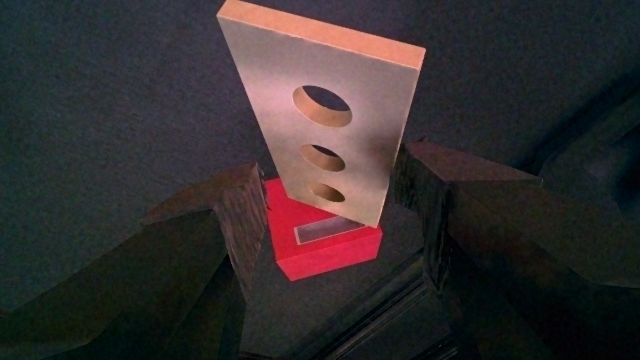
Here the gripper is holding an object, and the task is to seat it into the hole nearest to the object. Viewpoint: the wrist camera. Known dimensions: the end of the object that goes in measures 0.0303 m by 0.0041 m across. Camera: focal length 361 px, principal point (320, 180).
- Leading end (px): (332, 207)
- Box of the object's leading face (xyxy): [287, 186, 380, 228]
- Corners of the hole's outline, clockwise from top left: (296, 227), (360, 210), (365, 226), (300, 243)
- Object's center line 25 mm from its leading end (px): (330, 172)
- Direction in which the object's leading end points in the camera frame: [0.06, 0.42, 0.91]
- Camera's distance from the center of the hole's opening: 19.1 cm
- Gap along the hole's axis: 73.8 mm
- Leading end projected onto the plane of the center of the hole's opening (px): (338, 261)
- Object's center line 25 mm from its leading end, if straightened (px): (329, 171)
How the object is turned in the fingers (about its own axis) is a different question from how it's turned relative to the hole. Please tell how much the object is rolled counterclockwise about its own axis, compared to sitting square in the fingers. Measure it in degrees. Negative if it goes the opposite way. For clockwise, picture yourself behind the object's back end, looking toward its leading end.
-24.6
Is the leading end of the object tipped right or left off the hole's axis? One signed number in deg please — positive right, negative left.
-0.5
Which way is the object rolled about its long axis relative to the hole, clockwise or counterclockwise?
Clockwise
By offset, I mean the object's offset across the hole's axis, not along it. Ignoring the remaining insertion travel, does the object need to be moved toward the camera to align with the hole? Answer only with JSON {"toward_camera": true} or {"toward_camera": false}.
{"toward_camera": false}
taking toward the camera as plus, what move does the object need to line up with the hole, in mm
-18.4 mm
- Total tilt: 1.2°
